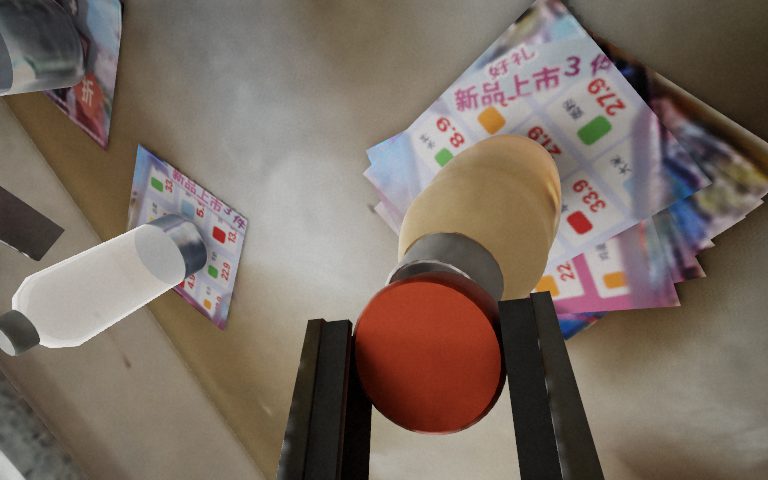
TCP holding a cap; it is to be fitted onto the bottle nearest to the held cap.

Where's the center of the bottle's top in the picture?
(435, 307)
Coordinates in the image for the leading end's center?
(438, 339)
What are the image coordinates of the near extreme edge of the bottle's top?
(457, 264)
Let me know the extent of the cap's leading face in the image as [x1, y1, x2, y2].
[374, 271, 509, 407]
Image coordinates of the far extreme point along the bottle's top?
(416, 344)
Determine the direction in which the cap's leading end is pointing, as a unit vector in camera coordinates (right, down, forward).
[0.31, 0.00, 0.95]
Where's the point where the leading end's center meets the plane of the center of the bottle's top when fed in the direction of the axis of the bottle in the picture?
(449, 317)
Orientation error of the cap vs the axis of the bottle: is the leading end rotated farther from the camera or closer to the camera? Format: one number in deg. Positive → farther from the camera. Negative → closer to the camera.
+26
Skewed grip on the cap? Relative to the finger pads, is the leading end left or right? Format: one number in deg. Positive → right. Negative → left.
+1
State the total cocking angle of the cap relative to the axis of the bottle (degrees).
27 deg
